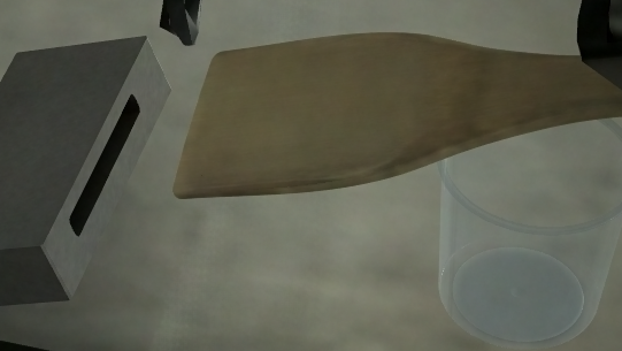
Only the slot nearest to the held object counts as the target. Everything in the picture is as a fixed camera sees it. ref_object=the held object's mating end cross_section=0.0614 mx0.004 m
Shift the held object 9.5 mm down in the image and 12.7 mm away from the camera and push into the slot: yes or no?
No. Roll the held object 11° clockwise, as seen from its back end. Then make that move, and push it straight in.
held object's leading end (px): (190, 124)
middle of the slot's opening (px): (105, 163)
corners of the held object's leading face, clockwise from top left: (208, 57), (212, 63), (172, 195), (168, 189)
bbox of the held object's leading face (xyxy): [168, 57, 212, 195]
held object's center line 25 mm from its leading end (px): (261, 118)
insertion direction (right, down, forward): [-0.90, 0.09, 0.43]
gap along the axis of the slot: 39.4 mm
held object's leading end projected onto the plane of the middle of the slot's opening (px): (83, 136)
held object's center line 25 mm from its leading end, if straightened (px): (261, 116)
